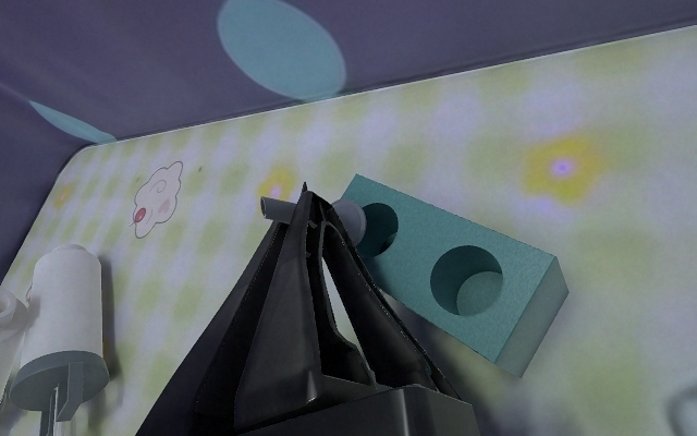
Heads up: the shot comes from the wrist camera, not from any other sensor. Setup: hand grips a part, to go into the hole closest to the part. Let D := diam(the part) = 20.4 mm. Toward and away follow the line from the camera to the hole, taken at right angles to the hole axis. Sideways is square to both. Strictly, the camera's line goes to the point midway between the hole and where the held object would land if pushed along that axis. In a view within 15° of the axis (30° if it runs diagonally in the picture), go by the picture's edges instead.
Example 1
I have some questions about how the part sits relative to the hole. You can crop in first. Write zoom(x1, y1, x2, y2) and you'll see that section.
zoom(210, 100, 450, 340)
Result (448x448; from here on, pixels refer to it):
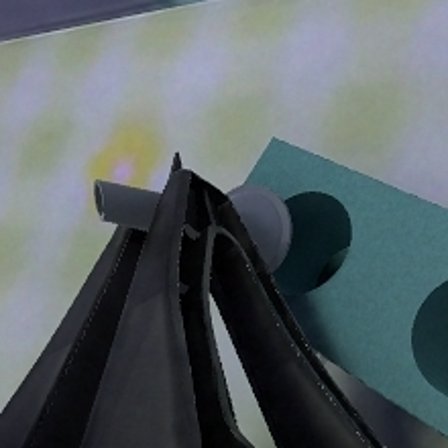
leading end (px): [249, 232]
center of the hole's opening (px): [300, 241]
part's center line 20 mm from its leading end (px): [193, 220]
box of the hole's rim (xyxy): [253, 191, 351, 294]
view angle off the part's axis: 32°
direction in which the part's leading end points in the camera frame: [0.51, 0.13, 0.85]
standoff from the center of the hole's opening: 5.3 mm
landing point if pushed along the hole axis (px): [262, 242]
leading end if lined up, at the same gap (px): [288, 231]
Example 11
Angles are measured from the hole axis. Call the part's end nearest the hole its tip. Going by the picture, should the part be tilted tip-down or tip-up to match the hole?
tip-down
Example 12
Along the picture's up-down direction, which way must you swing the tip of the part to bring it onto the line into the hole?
Downward
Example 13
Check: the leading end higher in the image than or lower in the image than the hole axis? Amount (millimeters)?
5.1 mm lower
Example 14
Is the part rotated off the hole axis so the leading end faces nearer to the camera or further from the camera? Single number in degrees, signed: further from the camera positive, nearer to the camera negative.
11
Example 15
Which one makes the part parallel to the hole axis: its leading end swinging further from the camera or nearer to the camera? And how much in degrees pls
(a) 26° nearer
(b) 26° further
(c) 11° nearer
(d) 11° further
c
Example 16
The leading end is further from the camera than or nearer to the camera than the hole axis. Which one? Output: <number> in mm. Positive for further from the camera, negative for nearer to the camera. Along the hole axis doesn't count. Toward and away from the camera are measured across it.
8.2
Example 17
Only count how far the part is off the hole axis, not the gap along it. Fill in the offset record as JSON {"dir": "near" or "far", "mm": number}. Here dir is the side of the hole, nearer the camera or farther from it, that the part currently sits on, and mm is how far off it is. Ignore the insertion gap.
{"dir": "far", "mm": 8.2}
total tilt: 17°
